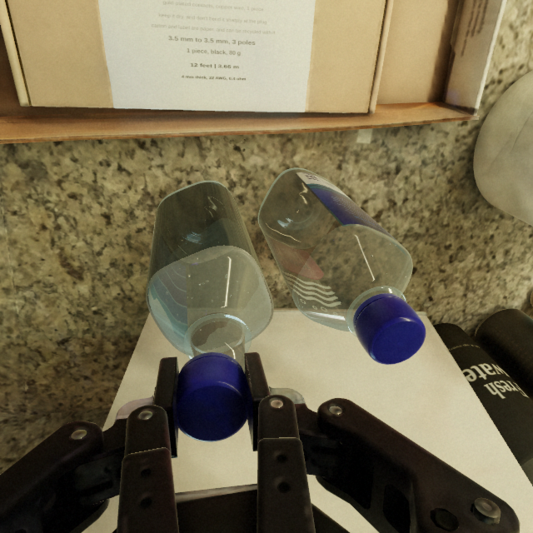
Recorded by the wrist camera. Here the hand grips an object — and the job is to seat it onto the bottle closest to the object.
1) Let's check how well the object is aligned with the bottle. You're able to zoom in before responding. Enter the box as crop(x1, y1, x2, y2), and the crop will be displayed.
crop(140, 310, 280, 450)
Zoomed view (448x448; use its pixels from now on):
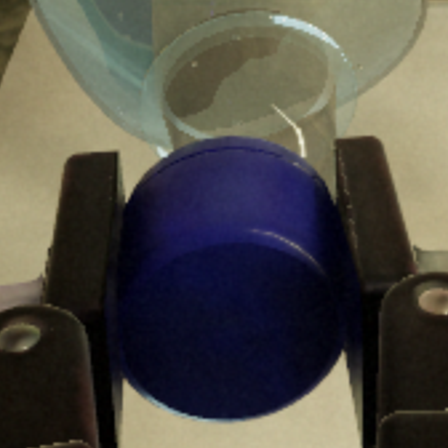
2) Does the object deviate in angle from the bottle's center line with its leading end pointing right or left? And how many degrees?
right, 3 deg
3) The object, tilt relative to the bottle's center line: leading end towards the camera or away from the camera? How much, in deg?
away, 10 deg
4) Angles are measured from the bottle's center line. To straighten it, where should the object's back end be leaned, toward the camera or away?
It should be leaned away from the camera.
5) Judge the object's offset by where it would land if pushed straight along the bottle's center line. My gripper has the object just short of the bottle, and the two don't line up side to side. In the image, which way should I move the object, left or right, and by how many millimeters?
Right, 5 mm
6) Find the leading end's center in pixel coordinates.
(229, 224)
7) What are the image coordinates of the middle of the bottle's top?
(261, 188)
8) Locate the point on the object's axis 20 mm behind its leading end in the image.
(231, 324)
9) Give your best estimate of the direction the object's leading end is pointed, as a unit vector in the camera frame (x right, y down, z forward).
[-0.14, -0.33, 0.93]
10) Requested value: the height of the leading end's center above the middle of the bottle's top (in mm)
6 mm
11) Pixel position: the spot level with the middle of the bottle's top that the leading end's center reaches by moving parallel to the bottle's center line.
(226, 192)
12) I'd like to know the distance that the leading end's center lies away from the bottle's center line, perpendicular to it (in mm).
5 mm
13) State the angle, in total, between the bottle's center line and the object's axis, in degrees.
11 deg
